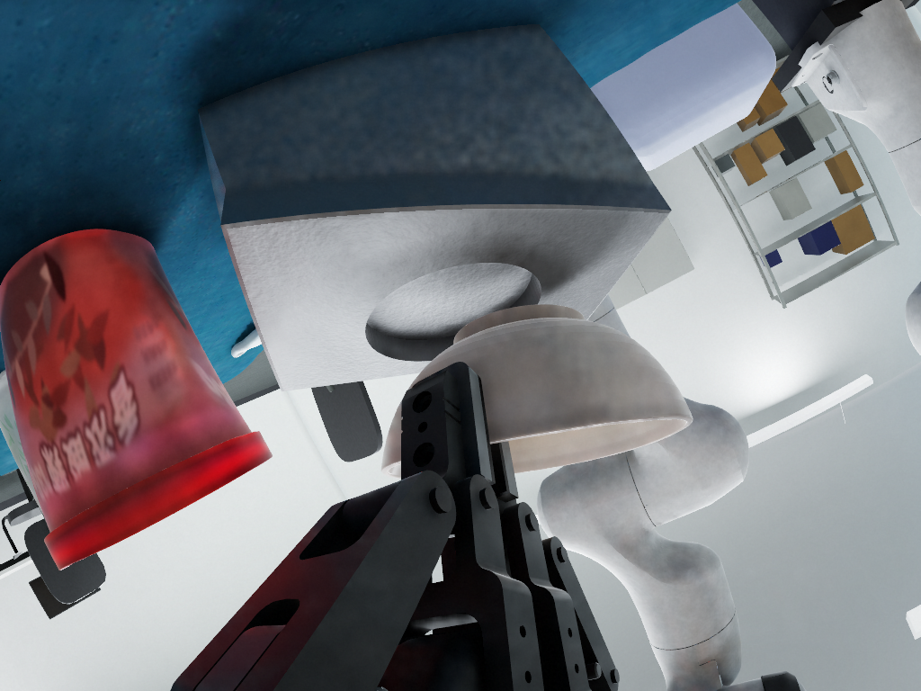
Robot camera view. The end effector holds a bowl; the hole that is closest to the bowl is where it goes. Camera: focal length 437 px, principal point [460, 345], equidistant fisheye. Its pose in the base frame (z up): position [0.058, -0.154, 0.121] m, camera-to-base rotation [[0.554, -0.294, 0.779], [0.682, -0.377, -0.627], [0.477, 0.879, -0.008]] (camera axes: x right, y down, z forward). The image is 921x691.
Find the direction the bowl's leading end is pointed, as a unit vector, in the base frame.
[0.50, 0.04, -0.86]
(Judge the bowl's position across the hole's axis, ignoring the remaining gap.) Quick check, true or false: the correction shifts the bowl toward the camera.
False
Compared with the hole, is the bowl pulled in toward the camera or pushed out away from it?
Pulled in
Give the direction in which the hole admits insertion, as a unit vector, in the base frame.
[0.46, -0.11, -0.88]
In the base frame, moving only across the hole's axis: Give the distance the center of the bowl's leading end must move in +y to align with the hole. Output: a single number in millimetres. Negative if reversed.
-20.8
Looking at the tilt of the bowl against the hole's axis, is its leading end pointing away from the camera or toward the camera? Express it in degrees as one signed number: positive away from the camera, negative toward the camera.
-3
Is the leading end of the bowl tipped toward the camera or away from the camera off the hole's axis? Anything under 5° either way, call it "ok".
ok
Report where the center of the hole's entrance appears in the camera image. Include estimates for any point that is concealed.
[455, 318]
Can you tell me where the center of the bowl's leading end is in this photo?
[519, 334]
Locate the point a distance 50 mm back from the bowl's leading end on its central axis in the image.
[538, 451]
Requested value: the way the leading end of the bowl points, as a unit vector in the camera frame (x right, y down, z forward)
[-0.11, -0.92, 0.37]
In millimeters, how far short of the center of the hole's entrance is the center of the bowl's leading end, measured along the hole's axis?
17.4 mm
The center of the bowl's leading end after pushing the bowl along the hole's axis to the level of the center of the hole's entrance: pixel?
[507, 300]
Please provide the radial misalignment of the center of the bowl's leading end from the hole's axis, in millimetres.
24.7 mm
